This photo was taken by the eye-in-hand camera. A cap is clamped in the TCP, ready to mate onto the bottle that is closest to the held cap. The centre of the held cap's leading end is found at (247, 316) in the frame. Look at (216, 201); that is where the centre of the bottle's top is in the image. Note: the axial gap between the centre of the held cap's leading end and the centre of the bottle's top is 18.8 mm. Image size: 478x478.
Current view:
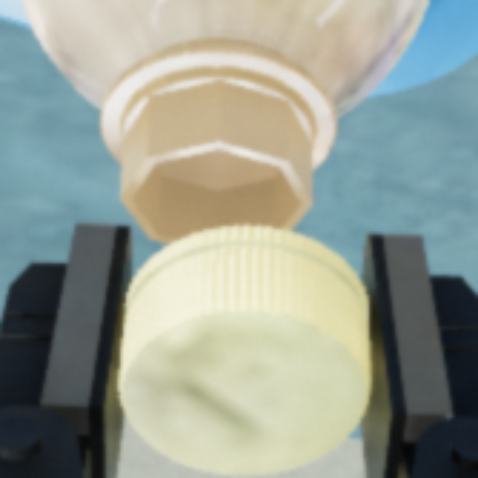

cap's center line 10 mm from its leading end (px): (246, 375)
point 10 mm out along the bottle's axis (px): (214, 265)
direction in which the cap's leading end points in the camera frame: [-0.04, -0.69, 0.73]
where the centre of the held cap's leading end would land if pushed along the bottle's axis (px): (248, 194)
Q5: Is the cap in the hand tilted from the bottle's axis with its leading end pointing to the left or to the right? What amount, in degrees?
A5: 0°
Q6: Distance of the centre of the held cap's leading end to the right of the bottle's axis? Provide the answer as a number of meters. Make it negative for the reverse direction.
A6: +0.0041
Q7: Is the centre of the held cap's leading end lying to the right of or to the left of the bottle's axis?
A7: right
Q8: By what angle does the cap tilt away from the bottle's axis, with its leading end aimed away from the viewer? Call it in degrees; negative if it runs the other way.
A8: +14
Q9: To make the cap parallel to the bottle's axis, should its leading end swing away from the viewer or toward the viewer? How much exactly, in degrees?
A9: toward, 14°
